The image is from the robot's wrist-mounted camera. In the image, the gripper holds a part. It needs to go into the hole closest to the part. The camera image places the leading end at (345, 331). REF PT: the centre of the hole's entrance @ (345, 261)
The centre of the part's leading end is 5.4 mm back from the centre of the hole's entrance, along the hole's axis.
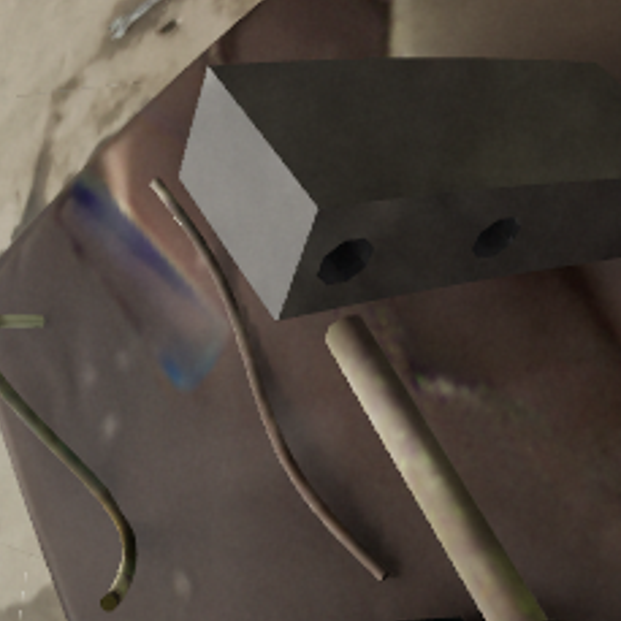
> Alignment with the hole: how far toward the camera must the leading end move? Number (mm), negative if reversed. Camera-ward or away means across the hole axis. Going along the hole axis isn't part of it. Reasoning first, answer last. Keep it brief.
Leading end at (345, 331), hole at (345, 261)
Gap along the axis ≈ 5.4 mm
Pushed straight in, it lands at (324, 301)
Its miss has a component of 20.1 px away from the camera
Scale that way ≈ 4.46 px/mm
Offset = 20.1 / 4.46 = 4.5 mm
=> 4.5

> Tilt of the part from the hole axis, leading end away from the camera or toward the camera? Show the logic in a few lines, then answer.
If it were straight, the part would be seen about 59° from end-on
It's seen about 49° from end-on
Its rear end leans 59 - 49 = 10° toward the camera, so its leading end points away from the camera
=> Away

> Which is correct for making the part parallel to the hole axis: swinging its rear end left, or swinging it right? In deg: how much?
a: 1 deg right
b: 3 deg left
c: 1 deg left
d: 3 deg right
d

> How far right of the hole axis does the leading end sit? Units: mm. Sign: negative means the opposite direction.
-5.0
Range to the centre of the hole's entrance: 12.4 cm
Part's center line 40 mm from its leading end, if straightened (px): (531, 592)
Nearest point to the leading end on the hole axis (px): (368, 291)
